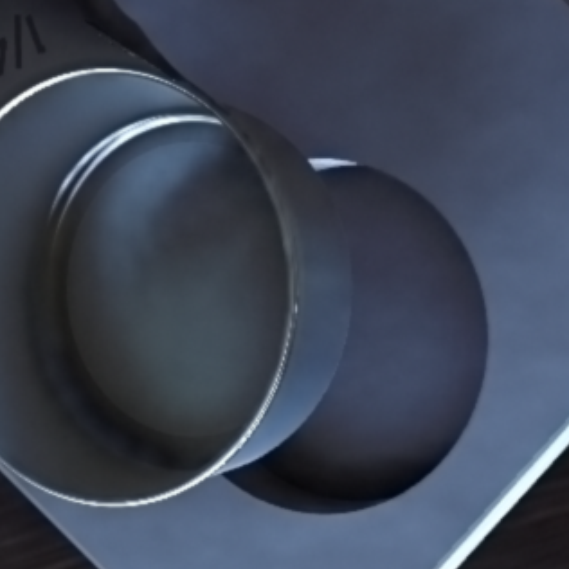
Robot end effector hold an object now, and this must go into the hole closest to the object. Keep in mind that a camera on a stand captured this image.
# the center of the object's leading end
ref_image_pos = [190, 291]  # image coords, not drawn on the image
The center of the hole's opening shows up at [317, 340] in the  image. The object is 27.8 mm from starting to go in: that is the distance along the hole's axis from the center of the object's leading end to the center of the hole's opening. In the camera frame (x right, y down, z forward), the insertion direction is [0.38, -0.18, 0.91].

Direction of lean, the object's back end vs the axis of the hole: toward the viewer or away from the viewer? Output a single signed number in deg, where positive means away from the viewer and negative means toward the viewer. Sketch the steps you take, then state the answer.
If it were straight, the object would be seen about 25° from end-on
It's seen about 29° from end-on
Its back end leans 29 - 25 = 4° away from the viewer, so its leading end points toward the viewer
=> 4
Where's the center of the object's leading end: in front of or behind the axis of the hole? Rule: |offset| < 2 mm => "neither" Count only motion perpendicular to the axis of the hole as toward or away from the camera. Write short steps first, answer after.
Leading end at [190, 291], hole at [317, 340]
Gap along the axis ≈ 27.8 mm
Pushed straight in, it lands at [262, 289]
Its miss has a component of 50.9 px away from the viewer
Scale that way ≈ 5.64 px/mm
Offset = 50.9 / 5.64 = 9.0 mm
=> behind
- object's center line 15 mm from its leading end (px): [138, 290]
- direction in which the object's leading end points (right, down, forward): [0.45, -0.15, 0.88]
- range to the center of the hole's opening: 27.5 cm
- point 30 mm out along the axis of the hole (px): [244, 348]
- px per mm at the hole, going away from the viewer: 5.7
